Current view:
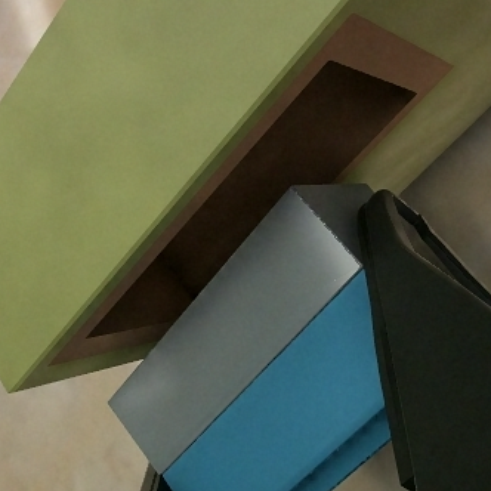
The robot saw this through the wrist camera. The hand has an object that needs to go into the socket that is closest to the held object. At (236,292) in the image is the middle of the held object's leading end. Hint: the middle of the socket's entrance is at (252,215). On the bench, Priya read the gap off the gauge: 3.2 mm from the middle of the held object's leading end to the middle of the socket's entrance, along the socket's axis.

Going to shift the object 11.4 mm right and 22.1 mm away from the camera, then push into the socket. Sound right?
No. That move goes the wrong way. Tilt the object's tail end 3° left, pivoting on its leading end. Shift the object 11.4 mm right and 22.1 mm toward the camera. Then guide it straight in.

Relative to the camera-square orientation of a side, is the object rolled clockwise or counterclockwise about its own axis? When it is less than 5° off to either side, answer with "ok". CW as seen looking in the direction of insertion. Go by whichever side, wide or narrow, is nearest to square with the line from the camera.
counterclockwise
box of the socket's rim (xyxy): [84, 59, 418, 338]
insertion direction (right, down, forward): [-0.58, -0.77, 0.27]
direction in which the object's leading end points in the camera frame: [-0.63, -0.74, 0.25]
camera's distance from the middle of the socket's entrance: 13.4 cm
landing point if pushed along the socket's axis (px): (227,280)
